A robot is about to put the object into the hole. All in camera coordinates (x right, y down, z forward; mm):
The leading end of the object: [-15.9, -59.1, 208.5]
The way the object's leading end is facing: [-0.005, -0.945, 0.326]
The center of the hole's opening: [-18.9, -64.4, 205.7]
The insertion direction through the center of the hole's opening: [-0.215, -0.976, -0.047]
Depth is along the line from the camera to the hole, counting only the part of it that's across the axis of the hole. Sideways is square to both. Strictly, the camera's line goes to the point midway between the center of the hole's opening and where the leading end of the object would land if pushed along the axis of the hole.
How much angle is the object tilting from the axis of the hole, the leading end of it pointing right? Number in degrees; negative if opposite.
12

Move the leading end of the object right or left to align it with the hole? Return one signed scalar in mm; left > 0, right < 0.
1.8

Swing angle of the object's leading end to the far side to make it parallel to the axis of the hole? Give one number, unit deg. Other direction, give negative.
-22

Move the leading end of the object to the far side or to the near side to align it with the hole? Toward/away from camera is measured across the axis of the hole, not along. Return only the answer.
near side
